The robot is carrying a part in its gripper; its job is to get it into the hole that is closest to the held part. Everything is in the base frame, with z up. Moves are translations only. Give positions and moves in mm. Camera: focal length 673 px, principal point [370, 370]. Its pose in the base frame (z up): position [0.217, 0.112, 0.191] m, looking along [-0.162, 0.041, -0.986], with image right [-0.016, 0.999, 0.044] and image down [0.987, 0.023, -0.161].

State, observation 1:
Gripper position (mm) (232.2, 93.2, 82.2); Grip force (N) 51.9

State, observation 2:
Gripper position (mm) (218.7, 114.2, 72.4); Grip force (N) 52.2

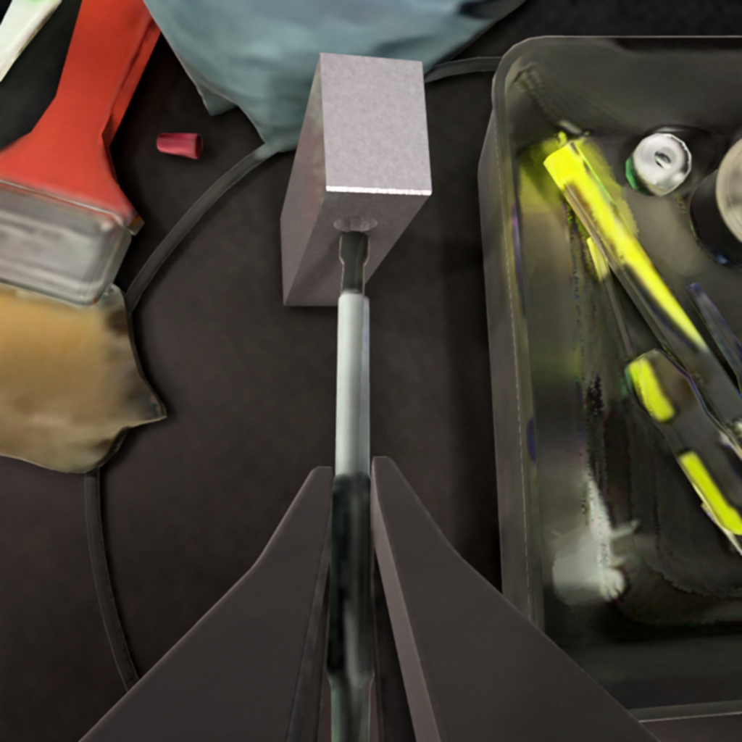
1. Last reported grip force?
52.2 N
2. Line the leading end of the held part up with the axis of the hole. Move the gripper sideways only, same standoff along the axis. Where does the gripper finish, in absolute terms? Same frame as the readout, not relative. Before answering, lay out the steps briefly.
Now at (218.7, 114.2, 72.4)
Move by (0.0, 0.1, 4.4)
x: 218.7 + 0.0 = 218.7
y: 114.2 + 0.1 = 114.3
z: 72.4 + 4.4 = 76.8
Answer: (218.7, 114.3, 76.8)
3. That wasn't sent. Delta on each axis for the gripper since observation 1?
(-13.5, 21.0, -9.8)
